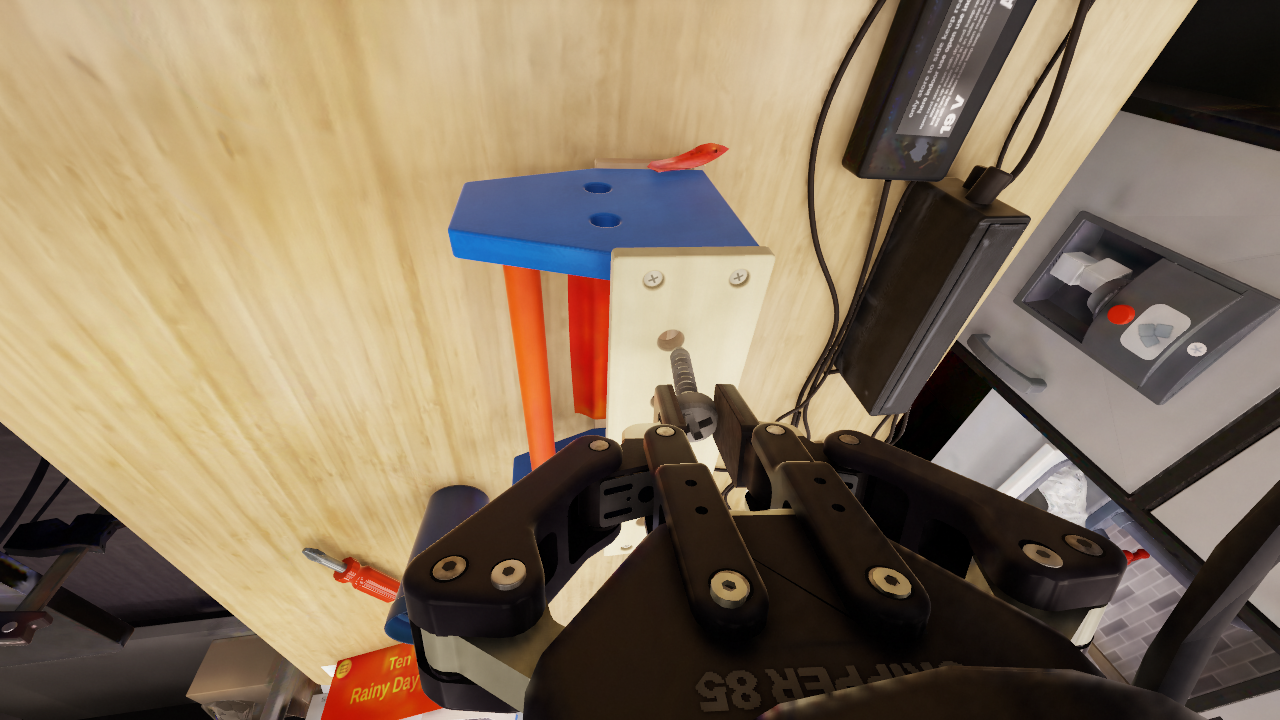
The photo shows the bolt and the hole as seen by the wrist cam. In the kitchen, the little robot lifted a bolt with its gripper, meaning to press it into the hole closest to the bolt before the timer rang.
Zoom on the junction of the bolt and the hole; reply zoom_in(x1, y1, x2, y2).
zoom_in(610, 320, 710, 420)
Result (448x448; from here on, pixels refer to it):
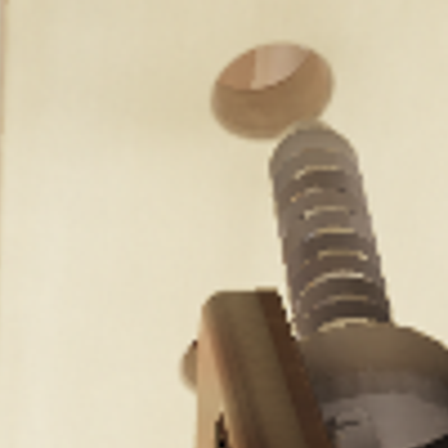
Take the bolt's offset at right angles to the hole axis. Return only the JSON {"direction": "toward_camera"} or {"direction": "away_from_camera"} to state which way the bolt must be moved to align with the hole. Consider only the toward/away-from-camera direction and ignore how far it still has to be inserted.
{"direction": "toward_camera"}
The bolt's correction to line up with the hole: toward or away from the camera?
Toward
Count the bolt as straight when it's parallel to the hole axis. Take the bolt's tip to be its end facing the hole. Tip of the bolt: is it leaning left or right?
Right.
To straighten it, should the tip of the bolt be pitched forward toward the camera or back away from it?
The tip should be pitched forward toward the camera.
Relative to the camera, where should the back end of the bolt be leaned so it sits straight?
Away from the camera
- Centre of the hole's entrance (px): [272, 93]
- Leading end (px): [308, 141]
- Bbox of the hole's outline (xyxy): [215, 47, 329, 138]
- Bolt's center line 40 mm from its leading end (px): [357, 396]
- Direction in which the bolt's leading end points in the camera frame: [-0.03, -0.56, 0.82]
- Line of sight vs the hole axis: 41°
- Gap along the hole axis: 7 mm
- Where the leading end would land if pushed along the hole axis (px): [294, 101]
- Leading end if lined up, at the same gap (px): [286, 133]
